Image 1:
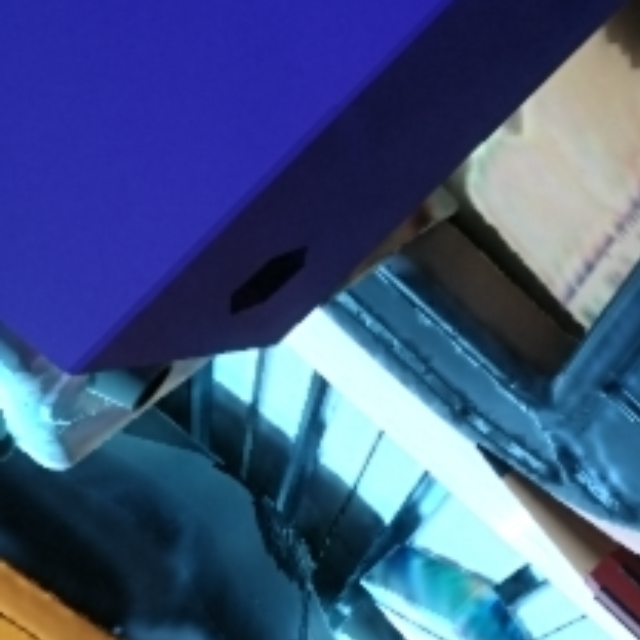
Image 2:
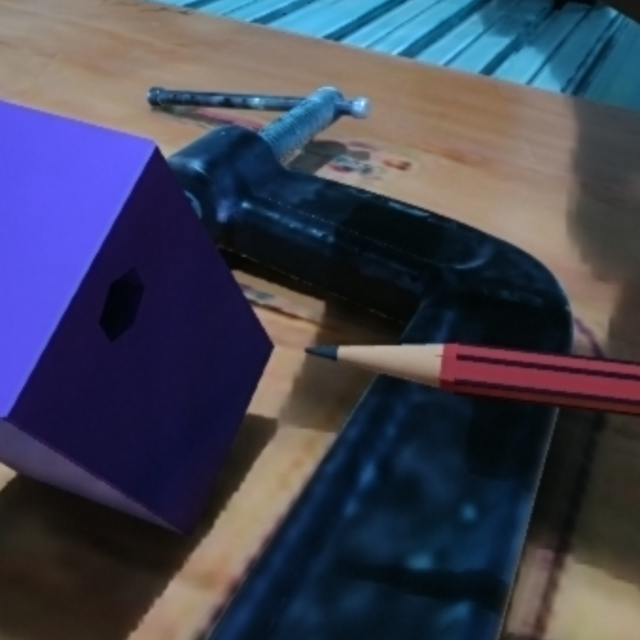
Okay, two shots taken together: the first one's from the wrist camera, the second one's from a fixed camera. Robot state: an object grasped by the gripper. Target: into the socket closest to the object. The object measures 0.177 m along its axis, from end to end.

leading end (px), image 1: (477, 444)
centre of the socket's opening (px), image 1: (268, 280)
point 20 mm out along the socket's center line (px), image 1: (412, 410)
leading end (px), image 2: (304, 349)
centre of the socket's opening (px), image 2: (122, 304)
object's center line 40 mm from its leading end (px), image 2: (584, 382)
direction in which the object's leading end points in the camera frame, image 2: [-0.99, -0.10, 0.12]
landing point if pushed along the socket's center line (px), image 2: (136, 298)
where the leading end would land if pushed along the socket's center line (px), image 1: (276, 262)

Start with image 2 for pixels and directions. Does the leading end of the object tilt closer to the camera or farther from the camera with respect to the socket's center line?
closer

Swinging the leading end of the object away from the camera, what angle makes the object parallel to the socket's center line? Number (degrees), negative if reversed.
5.7

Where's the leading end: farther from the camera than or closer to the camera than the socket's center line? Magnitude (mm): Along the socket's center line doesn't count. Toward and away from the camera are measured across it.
farther, 3.4 mm

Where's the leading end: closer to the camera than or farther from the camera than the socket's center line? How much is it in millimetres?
farther, 3.4 mm

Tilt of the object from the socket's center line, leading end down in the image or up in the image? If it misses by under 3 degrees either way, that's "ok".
down

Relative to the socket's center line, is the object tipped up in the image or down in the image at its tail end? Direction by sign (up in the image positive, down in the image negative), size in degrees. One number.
10.2
